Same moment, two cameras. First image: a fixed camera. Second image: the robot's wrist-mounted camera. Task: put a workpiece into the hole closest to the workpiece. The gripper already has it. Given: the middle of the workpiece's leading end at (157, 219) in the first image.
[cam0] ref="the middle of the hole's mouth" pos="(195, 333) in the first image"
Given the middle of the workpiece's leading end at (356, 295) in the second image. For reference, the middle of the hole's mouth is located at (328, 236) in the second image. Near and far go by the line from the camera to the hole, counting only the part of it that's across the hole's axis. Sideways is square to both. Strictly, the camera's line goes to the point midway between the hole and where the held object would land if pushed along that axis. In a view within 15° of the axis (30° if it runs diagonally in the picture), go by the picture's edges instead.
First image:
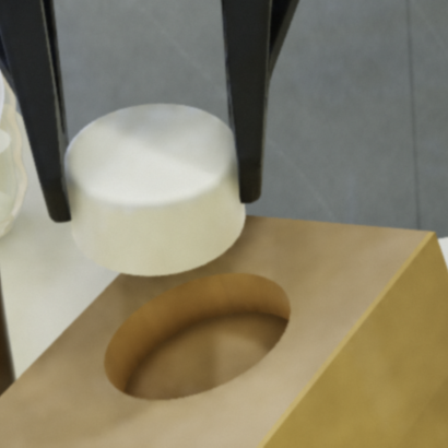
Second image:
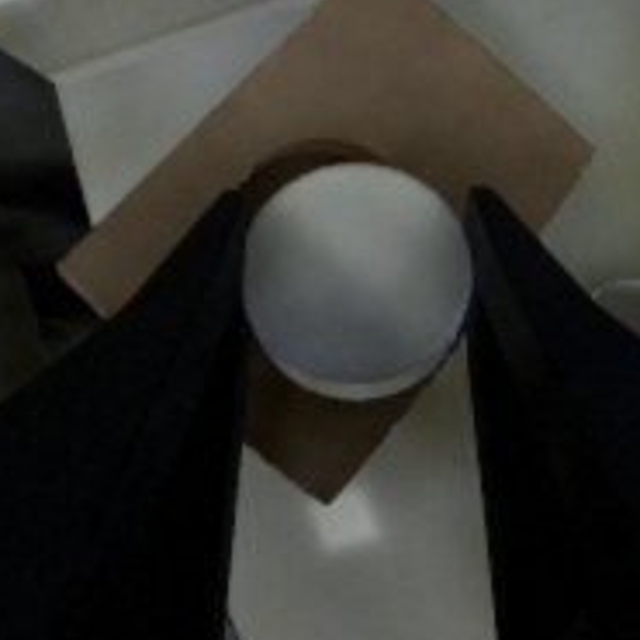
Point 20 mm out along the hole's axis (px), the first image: (154, 241)
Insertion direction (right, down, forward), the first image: [0.38, 0.82, 0.43]
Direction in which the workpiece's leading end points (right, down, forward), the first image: [0.12, 0.79, 0.60]
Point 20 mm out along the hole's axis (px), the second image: (361, 215)
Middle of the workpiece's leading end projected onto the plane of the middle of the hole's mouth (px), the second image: (328, 305)
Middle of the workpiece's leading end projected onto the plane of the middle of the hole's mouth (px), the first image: (192, 297)
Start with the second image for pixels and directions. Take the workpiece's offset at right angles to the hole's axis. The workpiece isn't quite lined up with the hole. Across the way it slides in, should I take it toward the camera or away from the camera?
away
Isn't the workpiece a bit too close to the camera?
Yes
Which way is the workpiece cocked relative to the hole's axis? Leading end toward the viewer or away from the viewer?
Away
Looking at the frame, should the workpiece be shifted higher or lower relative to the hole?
Higher
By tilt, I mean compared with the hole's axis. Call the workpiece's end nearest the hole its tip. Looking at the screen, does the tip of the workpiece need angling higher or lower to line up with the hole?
Higher
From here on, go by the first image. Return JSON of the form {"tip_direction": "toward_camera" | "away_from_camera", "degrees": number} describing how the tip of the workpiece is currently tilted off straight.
{"tip_direction": "away_from_camera", "degrees": 12}
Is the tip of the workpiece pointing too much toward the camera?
No
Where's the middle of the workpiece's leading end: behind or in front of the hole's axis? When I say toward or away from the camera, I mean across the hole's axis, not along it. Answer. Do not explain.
Behind
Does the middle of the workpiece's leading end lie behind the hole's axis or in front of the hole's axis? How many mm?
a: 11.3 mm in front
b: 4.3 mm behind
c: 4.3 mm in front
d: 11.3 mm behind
d
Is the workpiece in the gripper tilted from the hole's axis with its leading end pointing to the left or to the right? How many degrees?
Left, 14 deg
